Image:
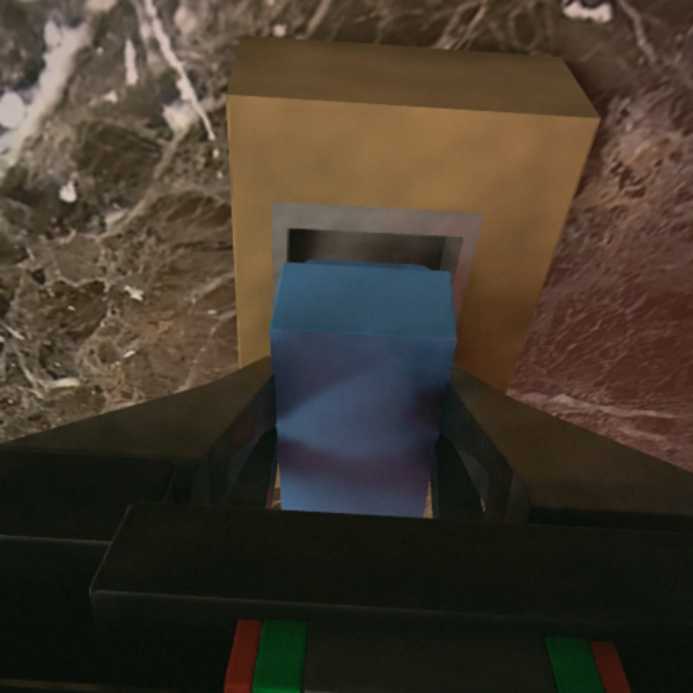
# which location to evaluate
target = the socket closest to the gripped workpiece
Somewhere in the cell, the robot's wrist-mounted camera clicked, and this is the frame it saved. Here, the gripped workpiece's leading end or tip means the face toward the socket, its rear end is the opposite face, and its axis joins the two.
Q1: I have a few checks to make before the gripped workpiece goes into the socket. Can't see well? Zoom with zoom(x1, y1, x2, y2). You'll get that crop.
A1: zoom(170, 180, 530, 540)
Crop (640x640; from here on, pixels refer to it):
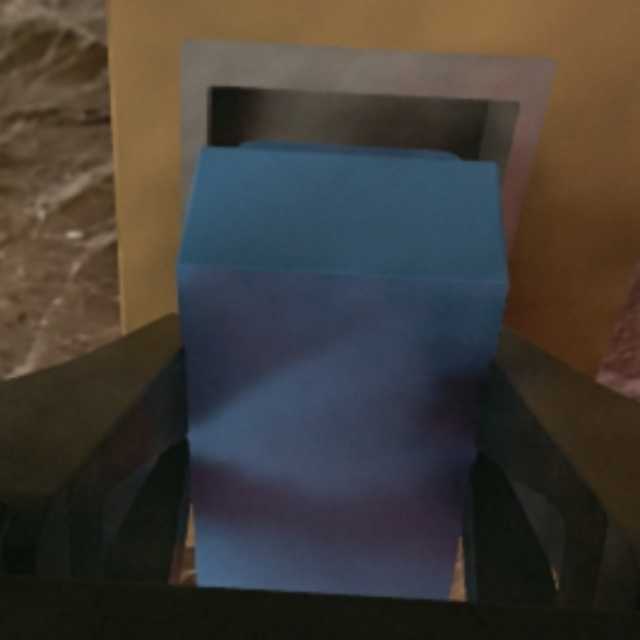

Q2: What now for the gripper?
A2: Swing the gripped workpiece's rear end 4.2 degrees right, pivoting on its leading end. Roll it 2.6 degrees clockwise, as seen from its rear end. Then push it straight in.
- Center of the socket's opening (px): (338, 311)
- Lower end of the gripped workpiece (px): (337, 332)
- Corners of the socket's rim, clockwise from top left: (207, 85), (521, 101), (435, 477), (200, 470)
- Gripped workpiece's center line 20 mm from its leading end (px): (330, 457)
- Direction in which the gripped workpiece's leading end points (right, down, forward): [0.05, -0.69, 0.72]
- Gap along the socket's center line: 3.7 mm
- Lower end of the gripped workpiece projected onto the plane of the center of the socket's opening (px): (336, 311)
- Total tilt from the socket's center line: 4.2 degrees
